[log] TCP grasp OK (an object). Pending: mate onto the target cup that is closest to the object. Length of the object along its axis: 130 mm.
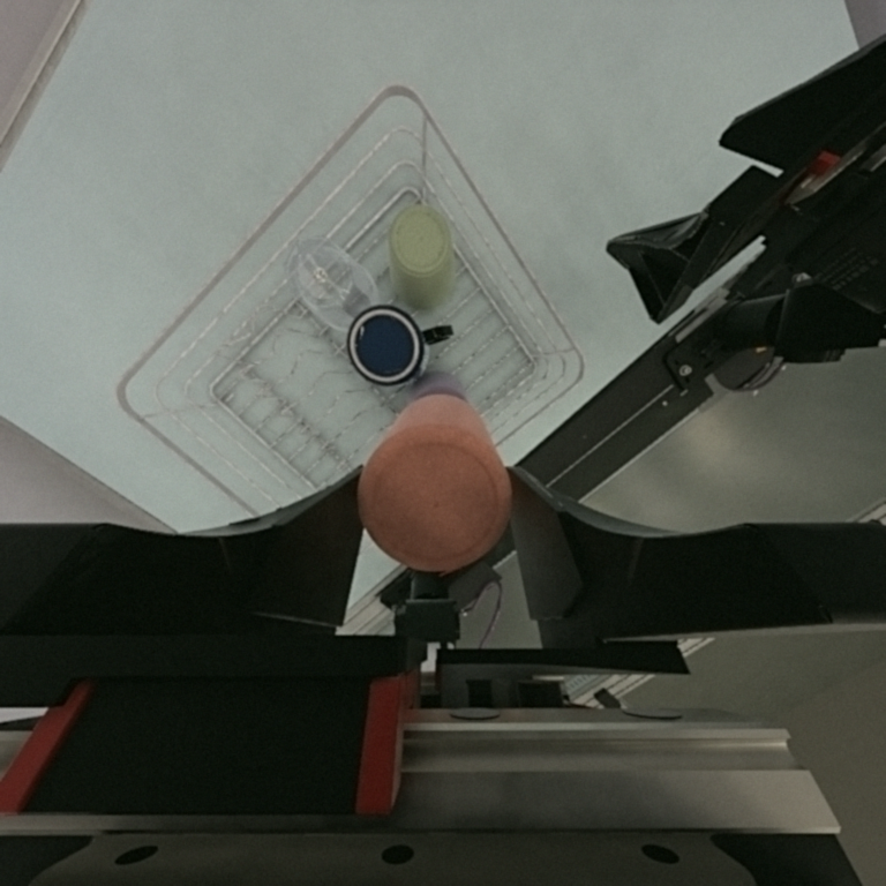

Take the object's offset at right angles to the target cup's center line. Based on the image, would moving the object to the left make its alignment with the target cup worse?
Yes
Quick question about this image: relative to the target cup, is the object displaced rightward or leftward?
It's displaced leftward.
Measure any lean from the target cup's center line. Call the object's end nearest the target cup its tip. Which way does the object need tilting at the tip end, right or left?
Left
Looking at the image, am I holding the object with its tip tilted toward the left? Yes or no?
No
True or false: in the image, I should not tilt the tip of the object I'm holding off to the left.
False
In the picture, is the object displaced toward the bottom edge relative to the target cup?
Yes
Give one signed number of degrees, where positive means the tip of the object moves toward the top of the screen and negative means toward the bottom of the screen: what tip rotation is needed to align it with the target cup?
5.2
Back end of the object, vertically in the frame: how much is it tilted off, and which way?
5.2°, up
